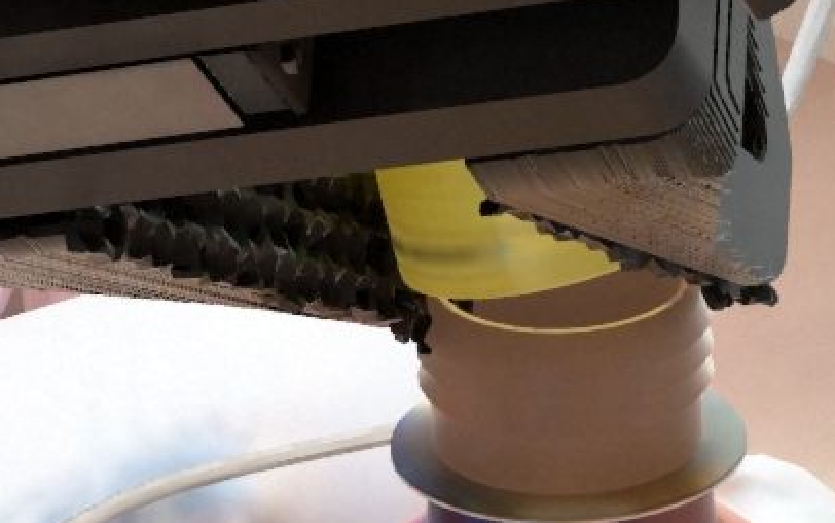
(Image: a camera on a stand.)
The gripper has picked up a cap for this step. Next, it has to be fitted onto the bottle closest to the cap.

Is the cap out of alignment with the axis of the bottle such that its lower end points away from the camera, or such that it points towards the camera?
Towards
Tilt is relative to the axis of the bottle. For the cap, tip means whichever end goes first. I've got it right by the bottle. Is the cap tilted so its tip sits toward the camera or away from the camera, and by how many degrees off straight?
Tip toward the camera, 5.7°
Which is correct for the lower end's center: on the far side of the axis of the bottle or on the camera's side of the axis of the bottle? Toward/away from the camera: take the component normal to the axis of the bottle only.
Camera's side
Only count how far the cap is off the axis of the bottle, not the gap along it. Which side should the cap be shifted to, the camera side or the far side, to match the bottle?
The far side, 3.4 mm.
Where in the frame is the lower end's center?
(565, 234)
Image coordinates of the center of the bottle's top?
(562, 279)
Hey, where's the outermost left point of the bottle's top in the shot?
(423, 284)
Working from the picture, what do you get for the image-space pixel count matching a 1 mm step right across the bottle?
11.0
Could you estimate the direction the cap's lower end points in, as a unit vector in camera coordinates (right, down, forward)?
[0.26, 0.93, 0.25]
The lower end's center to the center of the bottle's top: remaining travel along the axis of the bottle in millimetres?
5.9 mm
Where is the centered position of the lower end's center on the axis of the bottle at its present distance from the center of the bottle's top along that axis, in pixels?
(559, 219)
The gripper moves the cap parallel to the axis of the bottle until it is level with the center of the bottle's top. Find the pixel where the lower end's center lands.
(567, 294)
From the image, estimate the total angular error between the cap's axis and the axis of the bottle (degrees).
13.7°
